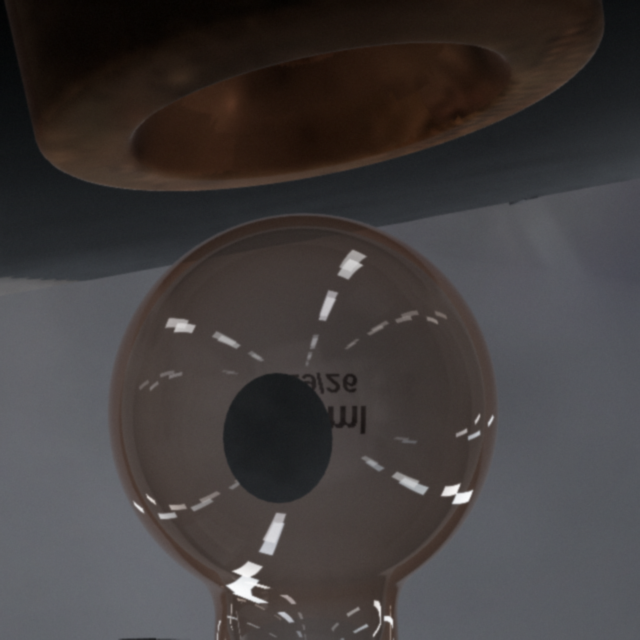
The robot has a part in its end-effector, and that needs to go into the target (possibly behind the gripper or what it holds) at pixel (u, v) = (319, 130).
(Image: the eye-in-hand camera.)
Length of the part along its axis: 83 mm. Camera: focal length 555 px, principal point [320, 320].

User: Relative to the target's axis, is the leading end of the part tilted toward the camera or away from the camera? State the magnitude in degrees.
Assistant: away, 13°
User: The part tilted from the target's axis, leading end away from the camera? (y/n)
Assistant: yes
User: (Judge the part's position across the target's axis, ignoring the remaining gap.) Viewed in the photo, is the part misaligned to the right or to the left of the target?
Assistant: Left
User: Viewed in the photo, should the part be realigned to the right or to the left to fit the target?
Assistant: Right
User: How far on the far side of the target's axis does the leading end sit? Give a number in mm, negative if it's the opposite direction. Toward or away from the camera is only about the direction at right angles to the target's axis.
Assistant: -7
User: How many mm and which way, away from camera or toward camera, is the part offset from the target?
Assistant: 7 mm toward the camera.
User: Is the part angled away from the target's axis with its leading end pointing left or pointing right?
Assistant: right
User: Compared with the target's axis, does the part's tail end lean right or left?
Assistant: left
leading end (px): [303, 222]
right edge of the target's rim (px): [502, 93]
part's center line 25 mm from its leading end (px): [304, 399]
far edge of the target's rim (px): [322, 166]
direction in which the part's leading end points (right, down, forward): [-0.01, -0.99, 0.14]
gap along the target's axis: 14 mm
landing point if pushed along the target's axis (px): [284, 123]
